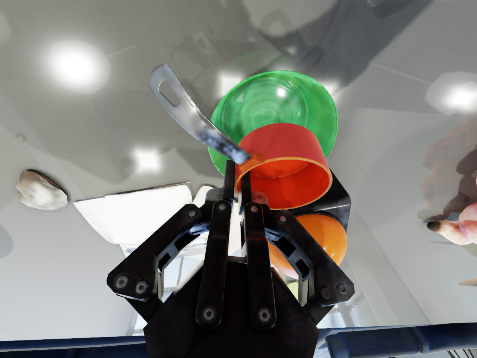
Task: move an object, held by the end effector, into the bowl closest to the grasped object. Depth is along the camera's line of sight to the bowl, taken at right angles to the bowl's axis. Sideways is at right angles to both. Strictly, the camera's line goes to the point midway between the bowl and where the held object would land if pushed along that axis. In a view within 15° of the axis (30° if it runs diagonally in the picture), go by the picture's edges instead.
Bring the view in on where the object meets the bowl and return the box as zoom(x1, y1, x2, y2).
zoom(170, 10, 380, 220)
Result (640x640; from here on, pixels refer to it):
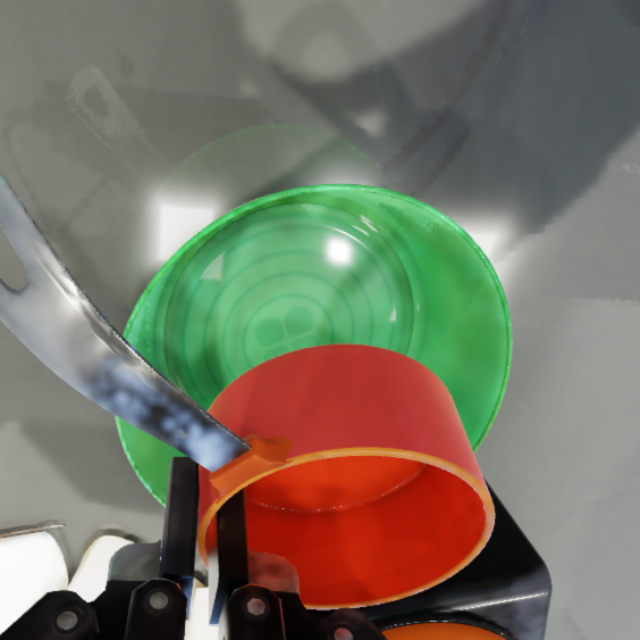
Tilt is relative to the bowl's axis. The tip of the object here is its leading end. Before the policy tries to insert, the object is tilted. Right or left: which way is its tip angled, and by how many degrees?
Right, 8 degrees
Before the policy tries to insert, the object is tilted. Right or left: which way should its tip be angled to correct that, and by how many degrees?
Left, 8 degrees
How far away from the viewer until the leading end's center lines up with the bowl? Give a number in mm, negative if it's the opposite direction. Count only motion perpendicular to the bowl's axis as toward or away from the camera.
-0.7
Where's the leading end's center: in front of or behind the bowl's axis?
Behind
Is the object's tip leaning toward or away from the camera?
It's leaning toward the camera.
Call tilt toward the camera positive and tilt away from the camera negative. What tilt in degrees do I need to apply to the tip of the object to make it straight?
-15°
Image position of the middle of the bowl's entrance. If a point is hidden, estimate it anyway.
(310, 403)
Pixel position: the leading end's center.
(317, 433)
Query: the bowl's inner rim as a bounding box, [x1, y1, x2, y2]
[117, 191, 506, 547]
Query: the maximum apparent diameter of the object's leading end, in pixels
245 px
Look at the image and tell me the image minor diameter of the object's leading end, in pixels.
157 px
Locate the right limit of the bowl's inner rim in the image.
(507, 326)
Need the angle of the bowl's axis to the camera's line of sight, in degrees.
32°
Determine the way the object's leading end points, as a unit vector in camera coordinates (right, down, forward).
[-0.02, -0.83, 0.55]
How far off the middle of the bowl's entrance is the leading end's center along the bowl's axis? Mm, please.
15.4 mm
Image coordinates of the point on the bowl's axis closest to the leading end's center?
(320, 430)
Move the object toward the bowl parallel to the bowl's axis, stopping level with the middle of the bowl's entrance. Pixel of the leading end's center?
(308, 406)
